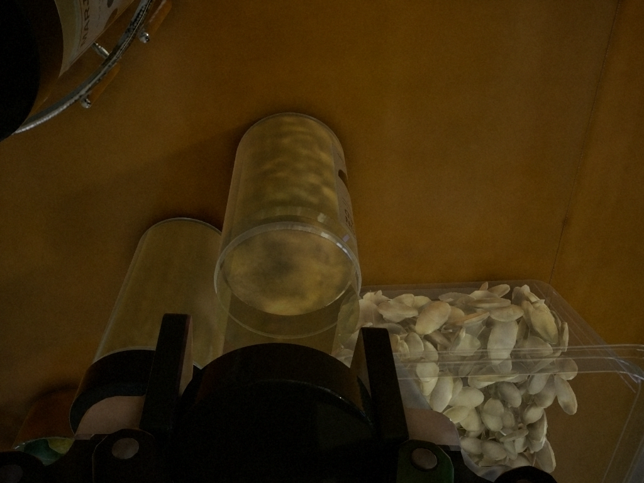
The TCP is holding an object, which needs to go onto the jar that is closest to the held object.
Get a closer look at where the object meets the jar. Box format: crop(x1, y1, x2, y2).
crop(30, 83, 430, 483)
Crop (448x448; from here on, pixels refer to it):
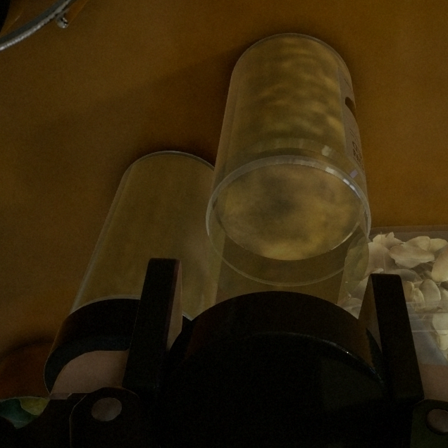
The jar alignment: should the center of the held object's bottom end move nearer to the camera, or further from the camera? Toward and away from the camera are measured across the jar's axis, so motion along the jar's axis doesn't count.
Nearer
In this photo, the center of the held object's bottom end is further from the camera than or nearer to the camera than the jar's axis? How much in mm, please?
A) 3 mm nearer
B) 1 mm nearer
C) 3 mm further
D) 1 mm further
C
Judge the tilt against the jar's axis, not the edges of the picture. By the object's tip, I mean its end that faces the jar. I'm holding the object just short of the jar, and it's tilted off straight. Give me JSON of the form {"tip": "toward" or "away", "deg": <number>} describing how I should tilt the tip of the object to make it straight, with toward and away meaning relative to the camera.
{"tip": "toward", "deg": 10}
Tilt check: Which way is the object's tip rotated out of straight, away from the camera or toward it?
The tip is rotated 10° away from the camera.
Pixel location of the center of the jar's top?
(288, 258)
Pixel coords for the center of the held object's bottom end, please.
(275, 380)
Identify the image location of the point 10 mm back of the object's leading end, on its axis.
(274, 417)
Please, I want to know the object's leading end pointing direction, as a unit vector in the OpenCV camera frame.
[-0.05, -0.43, 0.90]
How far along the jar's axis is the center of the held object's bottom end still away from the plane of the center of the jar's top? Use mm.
33 mm
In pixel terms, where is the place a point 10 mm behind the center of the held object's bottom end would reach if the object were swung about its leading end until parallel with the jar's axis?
(273, 424)
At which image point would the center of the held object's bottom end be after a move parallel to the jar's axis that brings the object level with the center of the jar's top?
(281, 267)
